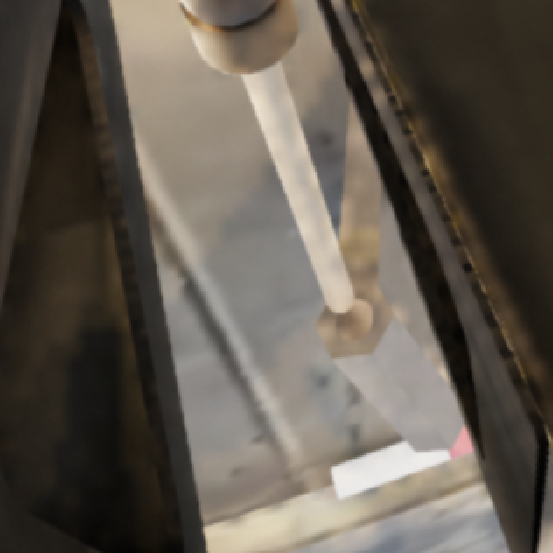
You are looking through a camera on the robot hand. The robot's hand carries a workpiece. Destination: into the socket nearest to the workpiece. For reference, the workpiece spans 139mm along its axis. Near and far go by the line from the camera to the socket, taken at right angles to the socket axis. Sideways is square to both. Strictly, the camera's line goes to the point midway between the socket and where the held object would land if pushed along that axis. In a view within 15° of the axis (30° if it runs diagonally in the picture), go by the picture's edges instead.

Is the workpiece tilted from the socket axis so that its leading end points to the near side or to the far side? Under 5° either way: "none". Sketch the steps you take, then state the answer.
If it were straight, the workpiece would be seen about 33° from end-on
It's seen about 22° from end-on
Its back end leans 33 - 22 = 11° to the near side, so its leading end points to the far side
Answer: Far side

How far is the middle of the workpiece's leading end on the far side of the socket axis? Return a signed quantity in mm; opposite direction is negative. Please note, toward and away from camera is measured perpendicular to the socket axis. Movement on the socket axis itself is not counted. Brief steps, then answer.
Leading end at [341, 300], socket at [354, 319]
Gap along the axis ≈ 2.8 mm
Pushed straight in, it lands at [347, 307]
Its miss has a component of 13.6 px to the far side
Scale that way ≈ 5.49 px/mm
Offset = 13.6 / 5.49 = 2.5 mm
Answer: 2.5

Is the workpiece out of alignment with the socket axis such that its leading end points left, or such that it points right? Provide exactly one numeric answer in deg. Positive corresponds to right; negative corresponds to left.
-7

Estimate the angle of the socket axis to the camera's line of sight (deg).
32°

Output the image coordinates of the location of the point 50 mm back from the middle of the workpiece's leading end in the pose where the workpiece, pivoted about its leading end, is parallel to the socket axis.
[203, 131]
